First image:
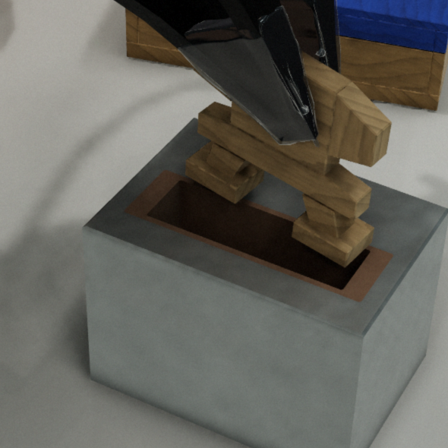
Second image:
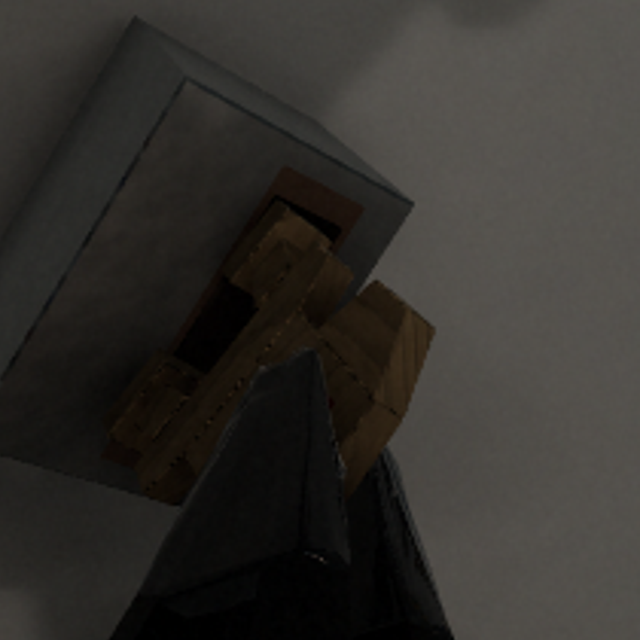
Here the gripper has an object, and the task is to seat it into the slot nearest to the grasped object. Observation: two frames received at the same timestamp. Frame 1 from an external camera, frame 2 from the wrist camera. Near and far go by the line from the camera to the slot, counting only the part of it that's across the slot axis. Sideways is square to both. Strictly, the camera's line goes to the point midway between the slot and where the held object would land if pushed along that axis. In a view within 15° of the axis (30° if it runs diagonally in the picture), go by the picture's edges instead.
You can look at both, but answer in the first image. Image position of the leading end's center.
[277, 208]
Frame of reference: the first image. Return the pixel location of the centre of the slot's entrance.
[258, 233]
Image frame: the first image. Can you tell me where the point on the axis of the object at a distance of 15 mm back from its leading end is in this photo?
[282, 159]
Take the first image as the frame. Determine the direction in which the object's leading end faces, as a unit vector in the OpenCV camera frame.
[-0.13, 0.72, 0.68]
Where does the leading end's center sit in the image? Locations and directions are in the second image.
[213, 322]
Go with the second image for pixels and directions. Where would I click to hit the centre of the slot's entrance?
[233, 331]
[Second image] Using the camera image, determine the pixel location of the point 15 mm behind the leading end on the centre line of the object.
[243, 371]
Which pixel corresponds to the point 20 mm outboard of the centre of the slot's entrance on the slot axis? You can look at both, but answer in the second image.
[268, 401]
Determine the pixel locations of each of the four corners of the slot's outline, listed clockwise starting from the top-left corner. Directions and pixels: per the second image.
[275, 193], [343, 228], [195, 459], [122, 436]
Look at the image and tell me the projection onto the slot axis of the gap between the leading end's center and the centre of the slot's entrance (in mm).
3.4 mm
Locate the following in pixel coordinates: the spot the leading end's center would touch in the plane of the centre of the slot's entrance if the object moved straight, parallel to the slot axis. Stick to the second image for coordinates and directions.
[208, 312]
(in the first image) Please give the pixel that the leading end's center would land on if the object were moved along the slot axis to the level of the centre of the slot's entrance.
[276, 219]
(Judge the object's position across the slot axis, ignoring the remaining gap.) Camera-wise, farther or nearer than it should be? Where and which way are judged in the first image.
Farther
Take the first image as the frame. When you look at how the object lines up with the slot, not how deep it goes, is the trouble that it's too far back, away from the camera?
Yes
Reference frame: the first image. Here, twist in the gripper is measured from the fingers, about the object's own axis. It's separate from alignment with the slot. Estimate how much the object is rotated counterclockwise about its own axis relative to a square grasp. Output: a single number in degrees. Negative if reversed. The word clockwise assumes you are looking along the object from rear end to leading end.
1
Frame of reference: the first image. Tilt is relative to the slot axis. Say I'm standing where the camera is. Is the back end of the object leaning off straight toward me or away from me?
Toward
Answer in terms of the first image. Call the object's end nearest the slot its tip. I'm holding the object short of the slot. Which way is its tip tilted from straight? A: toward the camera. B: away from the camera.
B
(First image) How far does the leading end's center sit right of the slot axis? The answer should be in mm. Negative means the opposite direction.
4.0
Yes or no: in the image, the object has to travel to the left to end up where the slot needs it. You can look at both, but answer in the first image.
Yes
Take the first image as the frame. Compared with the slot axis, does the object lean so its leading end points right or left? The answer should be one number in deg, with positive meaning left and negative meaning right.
2
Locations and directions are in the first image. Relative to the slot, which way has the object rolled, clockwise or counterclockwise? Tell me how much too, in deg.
Clockwise, 9°
